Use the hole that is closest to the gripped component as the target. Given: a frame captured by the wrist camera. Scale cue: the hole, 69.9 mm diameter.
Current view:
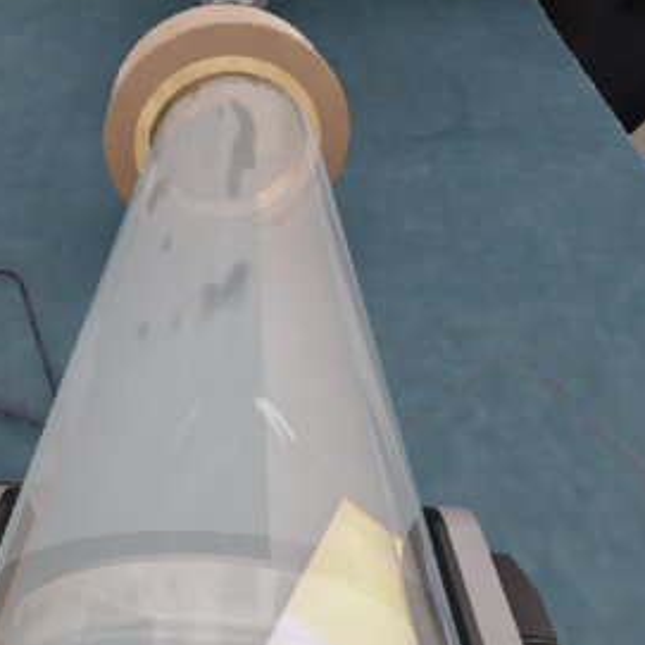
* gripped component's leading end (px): (235, 155)
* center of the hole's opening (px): (228, 151)
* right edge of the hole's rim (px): (306, 131)
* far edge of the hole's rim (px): (243, 215)
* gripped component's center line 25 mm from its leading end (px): (233, 185)
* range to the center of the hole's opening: 22.2 cm
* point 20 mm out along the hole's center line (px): (233, 172)
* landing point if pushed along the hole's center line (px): (231, 142)
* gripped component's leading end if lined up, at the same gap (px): (231, 165)
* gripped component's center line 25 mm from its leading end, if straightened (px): (242, 185)

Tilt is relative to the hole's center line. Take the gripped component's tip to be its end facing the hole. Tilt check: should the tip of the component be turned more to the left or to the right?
left

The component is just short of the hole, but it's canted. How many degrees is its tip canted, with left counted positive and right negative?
-7.1°

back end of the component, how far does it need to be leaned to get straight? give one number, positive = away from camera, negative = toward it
+2.3°

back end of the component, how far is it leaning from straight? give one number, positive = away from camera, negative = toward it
-2.3°

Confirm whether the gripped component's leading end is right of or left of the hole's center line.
right

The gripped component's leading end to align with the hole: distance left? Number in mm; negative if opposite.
+2
